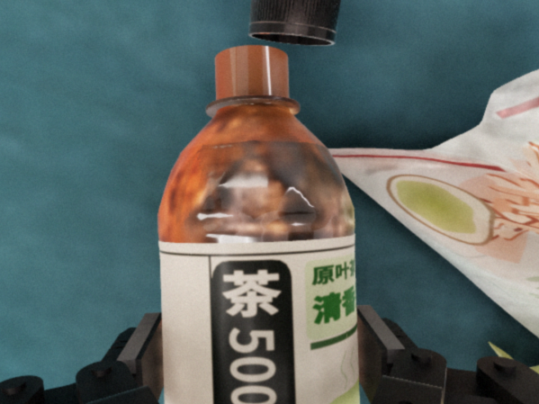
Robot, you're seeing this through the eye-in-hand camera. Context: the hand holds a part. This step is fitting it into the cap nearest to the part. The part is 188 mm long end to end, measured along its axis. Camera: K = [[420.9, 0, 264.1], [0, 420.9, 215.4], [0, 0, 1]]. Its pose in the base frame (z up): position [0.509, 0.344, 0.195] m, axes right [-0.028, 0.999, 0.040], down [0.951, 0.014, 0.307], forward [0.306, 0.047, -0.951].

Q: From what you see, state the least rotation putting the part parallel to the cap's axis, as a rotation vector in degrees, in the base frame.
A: [1, 17, -7]
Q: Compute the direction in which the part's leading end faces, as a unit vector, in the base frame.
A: [-0.95, -0.05, -0.30]
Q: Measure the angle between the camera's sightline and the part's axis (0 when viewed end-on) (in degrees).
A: 70°
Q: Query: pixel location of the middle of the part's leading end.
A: (251, 59)
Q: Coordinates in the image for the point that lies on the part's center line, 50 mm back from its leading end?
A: (256, 205)
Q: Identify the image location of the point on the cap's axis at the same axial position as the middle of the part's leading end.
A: (288, 63)
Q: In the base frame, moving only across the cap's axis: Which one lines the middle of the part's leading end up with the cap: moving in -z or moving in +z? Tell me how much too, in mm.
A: Unclear from this view: somewhere between 9.0 mm -z and 1.0 mm +z. A closer look or another angle would help.
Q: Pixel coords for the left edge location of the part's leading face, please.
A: (214, 60)
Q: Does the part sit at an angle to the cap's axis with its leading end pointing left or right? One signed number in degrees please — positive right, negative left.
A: -7
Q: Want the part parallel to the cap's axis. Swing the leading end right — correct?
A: Yes
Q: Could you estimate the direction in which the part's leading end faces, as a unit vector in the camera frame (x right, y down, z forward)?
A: [-0.03, -1.00, -0.01]
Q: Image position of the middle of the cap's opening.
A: (291, 39)
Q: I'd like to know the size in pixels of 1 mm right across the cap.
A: 2.9
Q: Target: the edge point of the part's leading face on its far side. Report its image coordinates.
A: (253, 71)
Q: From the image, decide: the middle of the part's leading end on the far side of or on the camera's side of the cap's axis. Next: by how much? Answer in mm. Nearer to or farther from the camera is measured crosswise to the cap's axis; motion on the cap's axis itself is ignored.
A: Hard to tell from this view: probably between 5.0 mm to the camera's side and 8.0 mm to the far side. A closer look or another angle would help.
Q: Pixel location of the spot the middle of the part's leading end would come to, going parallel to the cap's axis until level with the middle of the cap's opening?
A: (253, 35)
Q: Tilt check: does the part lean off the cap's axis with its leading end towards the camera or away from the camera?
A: Away
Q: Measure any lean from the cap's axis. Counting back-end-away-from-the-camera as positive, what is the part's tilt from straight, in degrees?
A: -17 degrees
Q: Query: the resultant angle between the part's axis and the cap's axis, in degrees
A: 18°
